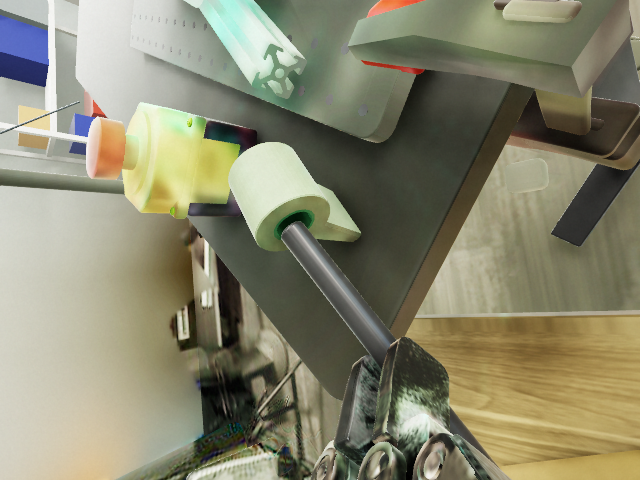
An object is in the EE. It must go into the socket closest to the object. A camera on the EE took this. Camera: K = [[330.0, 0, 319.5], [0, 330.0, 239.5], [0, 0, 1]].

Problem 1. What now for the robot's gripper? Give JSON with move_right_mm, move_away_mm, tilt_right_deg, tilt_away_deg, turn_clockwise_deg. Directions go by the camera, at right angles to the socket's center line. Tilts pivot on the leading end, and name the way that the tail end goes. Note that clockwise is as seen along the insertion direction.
{"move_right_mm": 2.2, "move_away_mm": 3.9, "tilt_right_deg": -8, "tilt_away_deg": -13, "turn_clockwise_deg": 0}
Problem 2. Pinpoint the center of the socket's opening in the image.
[294, 225]
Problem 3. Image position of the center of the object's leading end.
[290, 228]
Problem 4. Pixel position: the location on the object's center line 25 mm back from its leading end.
[327, 275]
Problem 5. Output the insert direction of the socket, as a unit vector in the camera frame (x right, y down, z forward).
[-0.45, -0.75, 0.48]
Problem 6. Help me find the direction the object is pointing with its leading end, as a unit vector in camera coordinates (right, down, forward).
[-0.61, -0.75, 0.25]
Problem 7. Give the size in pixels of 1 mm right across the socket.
2.3
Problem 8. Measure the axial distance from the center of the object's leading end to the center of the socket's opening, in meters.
0.003
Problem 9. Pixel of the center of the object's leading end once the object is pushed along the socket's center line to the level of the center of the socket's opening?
[287, 223]
